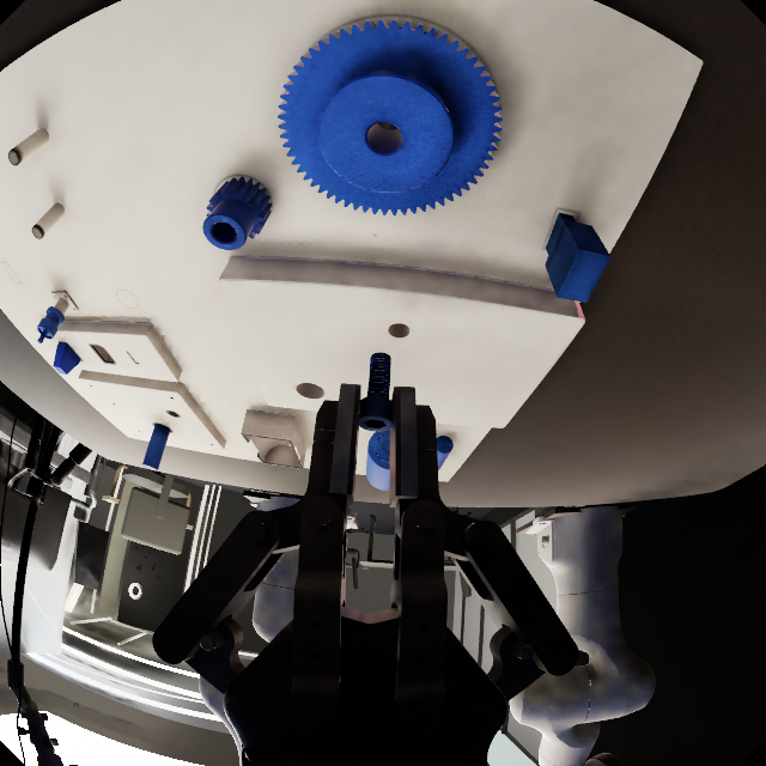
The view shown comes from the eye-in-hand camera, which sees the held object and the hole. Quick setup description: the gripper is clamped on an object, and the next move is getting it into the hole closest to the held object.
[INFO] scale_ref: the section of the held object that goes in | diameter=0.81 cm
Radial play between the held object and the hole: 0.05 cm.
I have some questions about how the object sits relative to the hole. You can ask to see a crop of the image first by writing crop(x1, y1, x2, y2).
crop(310, 250, 490, 430)
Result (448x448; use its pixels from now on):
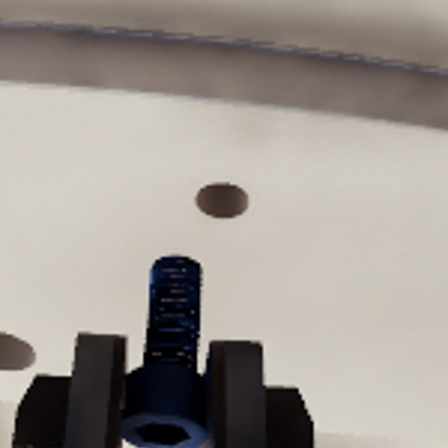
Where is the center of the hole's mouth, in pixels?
(222, 201)
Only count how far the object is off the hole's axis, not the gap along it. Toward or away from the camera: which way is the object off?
Toward the camera
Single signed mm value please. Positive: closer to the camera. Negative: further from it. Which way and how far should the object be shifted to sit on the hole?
-4.5
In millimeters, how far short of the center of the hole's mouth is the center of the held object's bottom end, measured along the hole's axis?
17.7 mm
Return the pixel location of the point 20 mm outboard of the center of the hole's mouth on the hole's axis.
(216, 300)
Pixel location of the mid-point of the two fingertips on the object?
(165, 411)
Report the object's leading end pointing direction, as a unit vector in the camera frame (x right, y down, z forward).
[0.06, -0.84, 0.53]
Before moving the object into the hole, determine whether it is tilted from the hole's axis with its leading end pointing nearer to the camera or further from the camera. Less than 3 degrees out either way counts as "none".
none
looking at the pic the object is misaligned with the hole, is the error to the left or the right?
to the left
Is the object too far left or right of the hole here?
left
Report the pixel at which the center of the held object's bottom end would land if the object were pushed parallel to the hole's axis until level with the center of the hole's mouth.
(185, 180)
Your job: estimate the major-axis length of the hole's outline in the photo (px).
54 px
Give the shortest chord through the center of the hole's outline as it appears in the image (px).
35 px
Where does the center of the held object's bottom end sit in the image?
(176, 267)
